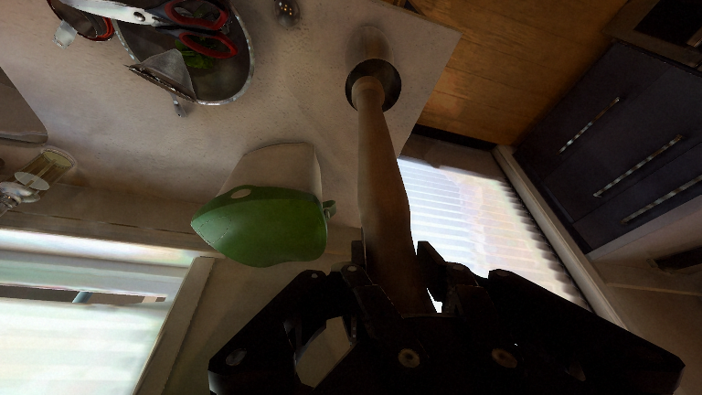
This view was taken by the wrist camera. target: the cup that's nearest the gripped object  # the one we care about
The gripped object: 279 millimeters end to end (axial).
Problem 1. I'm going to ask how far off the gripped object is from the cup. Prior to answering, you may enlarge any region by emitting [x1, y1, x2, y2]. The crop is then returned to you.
[230, 0, 440, 210]
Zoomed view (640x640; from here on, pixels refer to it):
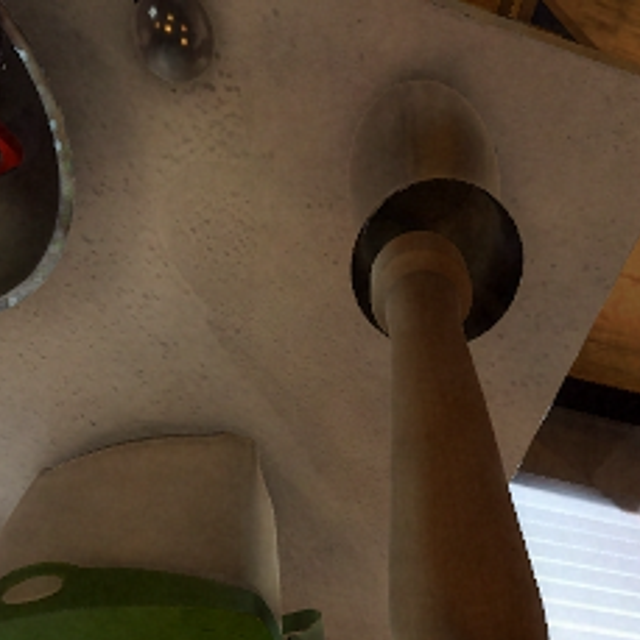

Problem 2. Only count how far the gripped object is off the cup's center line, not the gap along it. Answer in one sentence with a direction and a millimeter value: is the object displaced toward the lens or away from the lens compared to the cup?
It is displaced 17.3 mm toward the lens.

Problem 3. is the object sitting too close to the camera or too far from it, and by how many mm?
too close to the camera, 17.3 mm

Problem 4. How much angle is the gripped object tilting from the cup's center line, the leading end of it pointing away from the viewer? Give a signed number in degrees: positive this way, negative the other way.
-1

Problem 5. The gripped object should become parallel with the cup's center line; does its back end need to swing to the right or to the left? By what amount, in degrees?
0 deg

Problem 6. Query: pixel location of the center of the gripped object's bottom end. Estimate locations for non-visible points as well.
x=418, y=277

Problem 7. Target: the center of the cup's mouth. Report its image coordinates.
x=437, y=270

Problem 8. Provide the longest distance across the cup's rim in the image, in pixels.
171 px

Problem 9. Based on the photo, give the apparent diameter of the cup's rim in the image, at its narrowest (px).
162 px

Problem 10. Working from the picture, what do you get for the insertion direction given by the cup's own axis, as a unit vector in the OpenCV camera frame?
[-0.01, -0.74, 0.67]

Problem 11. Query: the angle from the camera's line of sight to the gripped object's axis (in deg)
26 deg

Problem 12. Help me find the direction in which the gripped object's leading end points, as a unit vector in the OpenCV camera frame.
[-0.02, -0.75, 0.66]

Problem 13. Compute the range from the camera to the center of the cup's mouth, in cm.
38.1 cm

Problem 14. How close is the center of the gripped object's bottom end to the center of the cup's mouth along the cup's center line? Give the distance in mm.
Unclear from this far: probably 10 to 49 mm. A closer look would settle it.

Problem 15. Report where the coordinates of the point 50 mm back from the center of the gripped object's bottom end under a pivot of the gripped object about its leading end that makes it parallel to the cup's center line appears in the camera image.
x=425, y=338

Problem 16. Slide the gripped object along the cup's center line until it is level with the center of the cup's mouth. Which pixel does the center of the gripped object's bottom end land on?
x=413, y=236
